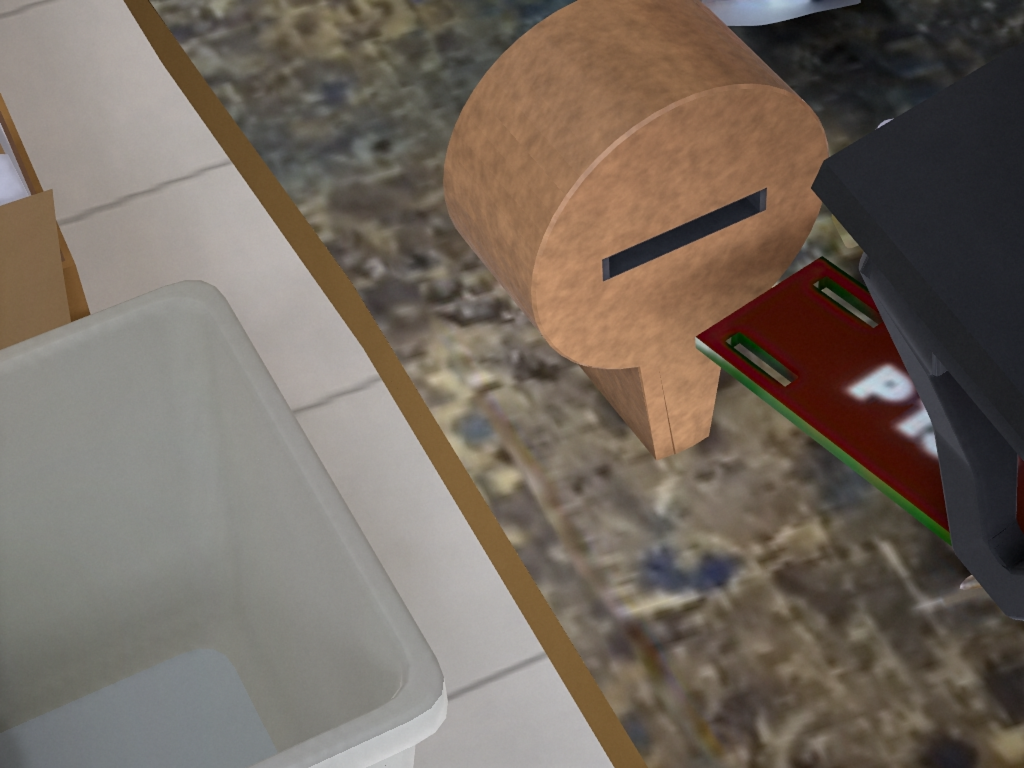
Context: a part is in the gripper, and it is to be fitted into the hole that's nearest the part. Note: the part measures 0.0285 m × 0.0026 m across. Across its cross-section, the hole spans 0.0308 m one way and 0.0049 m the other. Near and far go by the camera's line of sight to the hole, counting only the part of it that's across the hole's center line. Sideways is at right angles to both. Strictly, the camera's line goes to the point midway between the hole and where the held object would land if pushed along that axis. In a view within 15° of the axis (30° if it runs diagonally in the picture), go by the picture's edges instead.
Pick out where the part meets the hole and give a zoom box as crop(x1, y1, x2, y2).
crop(504, 70, 1024, 590)
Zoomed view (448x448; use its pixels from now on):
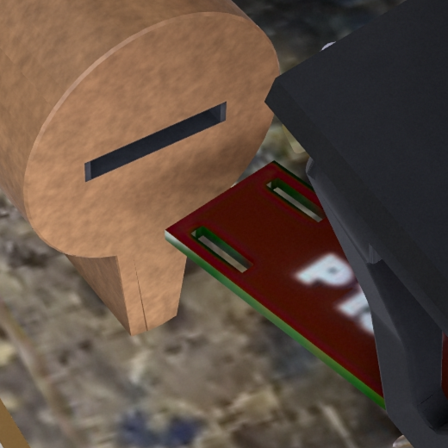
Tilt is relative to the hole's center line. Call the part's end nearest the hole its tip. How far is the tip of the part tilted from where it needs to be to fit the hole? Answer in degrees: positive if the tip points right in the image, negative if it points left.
-9°
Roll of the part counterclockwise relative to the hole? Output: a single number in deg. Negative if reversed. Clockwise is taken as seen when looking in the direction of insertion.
0
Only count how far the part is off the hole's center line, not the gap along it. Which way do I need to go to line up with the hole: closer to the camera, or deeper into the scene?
Deeper into the scene.
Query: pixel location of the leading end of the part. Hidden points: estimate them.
(220, 199)
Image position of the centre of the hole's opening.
(156, 141)
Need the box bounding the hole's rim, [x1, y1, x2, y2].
[90, 104, 220, 179]
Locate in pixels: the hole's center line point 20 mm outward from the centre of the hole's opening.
(211, 201)
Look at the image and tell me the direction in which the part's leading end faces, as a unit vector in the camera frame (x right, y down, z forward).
[-0.62, -0.52, 0.59]
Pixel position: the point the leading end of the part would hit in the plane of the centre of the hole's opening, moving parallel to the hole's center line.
(158, 131)
